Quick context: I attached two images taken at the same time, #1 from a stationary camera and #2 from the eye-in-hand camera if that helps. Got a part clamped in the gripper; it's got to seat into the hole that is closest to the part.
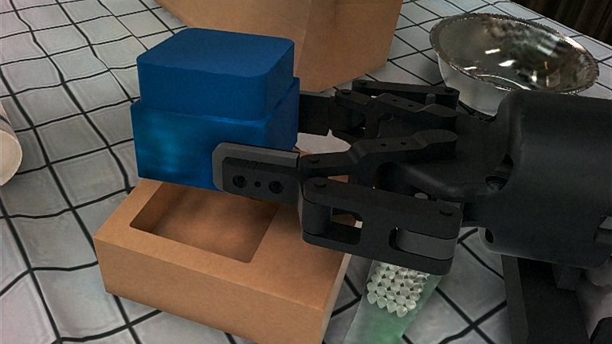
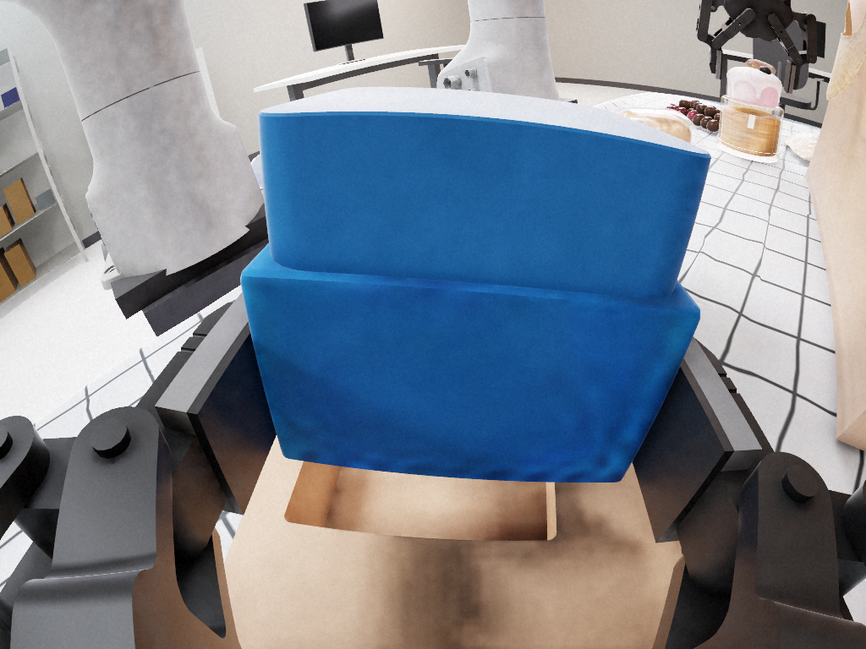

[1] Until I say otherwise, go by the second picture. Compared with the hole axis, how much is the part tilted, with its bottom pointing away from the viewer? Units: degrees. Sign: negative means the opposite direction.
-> -3
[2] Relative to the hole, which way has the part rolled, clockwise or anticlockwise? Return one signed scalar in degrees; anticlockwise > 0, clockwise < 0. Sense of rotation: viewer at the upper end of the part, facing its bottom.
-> 3
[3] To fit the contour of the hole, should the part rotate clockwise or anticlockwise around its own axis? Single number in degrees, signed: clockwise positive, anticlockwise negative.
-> 3
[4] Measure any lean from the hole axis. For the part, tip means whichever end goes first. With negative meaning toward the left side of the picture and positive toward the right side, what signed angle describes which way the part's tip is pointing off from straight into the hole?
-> -11°
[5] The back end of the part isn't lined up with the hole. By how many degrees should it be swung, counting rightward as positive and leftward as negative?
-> -11°
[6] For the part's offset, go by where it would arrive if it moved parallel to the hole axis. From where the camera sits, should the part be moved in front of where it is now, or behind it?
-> behind
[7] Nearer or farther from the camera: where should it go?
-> farther
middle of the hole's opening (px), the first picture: (215, 201)
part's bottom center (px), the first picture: (223, 157)
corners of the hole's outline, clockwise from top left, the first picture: (188, 151), (293, 180), (249, 264), (127, 226)
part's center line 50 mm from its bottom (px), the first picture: (220, 63)
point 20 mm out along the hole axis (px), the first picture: (214, 173)
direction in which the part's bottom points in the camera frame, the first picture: [-0.05, 0.87, 0.50]
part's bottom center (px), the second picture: (458, 365)
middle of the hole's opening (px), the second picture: (428, 426)
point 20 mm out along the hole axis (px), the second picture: (416, 373)
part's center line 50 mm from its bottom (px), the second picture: (481, 138)
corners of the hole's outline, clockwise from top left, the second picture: (347, 348), (543, 344), (556, 540), (282, 521)
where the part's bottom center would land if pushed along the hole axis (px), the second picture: (466, 427)
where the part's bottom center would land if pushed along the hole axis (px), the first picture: (224, 189)
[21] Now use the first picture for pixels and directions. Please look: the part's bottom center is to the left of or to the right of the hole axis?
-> right
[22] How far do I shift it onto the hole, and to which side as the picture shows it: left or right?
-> 4.6 mm to the left
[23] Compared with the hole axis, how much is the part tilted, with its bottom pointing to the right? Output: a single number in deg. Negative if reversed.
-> 1
